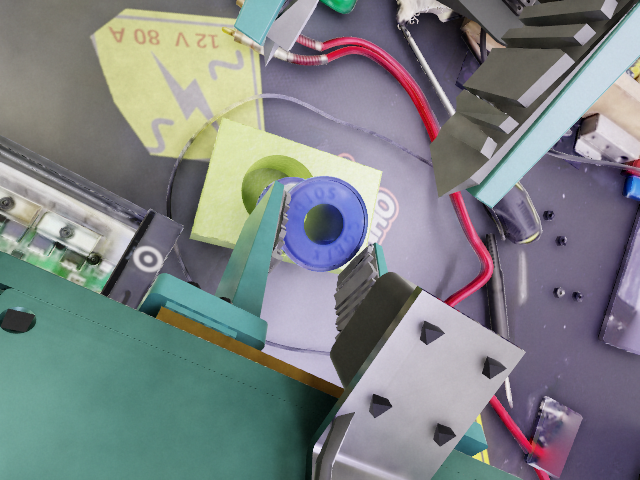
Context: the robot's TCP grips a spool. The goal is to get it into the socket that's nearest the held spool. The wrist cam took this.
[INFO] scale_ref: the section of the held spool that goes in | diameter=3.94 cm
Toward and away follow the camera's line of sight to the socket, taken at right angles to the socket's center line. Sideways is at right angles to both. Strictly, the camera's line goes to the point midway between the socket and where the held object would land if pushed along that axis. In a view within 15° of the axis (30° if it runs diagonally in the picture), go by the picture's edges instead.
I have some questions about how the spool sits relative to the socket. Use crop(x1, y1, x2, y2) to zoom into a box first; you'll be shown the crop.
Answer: crop(190, 80, 410, 300)
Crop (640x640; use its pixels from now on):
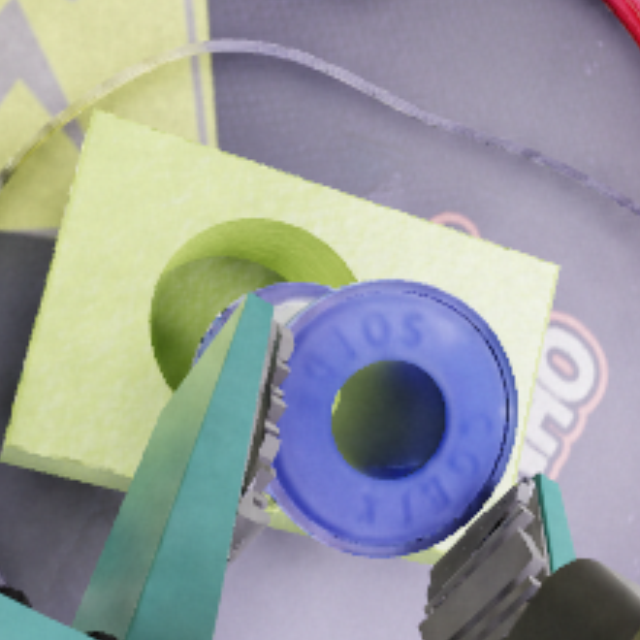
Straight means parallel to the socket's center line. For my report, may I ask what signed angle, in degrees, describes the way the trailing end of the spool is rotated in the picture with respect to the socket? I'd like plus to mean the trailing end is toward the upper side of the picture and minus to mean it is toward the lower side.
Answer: -10°
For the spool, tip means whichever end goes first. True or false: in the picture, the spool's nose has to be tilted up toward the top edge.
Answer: False
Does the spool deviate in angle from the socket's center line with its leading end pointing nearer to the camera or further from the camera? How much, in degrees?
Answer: 7° further
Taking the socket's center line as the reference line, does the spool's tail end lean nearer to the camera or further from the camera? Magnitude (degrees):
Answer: 7° nearer
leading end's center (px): (296, 389)
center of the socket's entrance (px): (263, 327)
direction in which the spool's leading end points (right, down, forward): [-0.31, -0.15, 0.94]
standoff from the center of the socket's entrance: 8.7 mm
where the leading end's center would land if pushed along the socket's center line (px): (284, 395)
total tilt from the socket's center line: 12°
